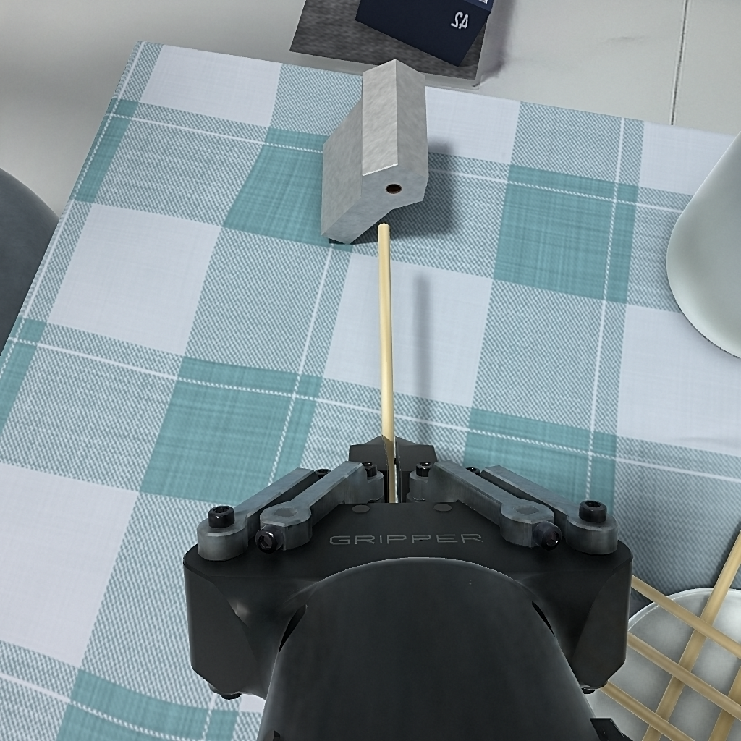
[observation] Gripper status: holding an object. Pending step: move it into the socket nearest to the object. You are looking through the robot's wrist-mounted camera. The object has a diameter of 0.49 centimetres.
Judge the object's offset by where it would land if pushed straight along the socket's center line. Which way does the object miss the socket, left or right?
left
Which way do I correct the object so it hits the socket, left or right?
right
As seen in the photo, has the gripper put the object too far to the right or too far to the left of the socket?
It has put it too far to the left.
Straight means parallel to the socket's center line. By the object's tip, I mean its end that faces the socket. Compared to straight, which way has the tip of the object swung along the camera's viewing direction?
Toward the camera
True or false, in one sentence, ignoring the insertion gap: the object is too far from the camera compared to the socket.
False, it is not too far from the camera.
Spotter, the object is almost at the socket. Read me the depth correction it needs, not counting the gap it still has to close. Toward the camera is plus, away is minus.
-8.3 mm
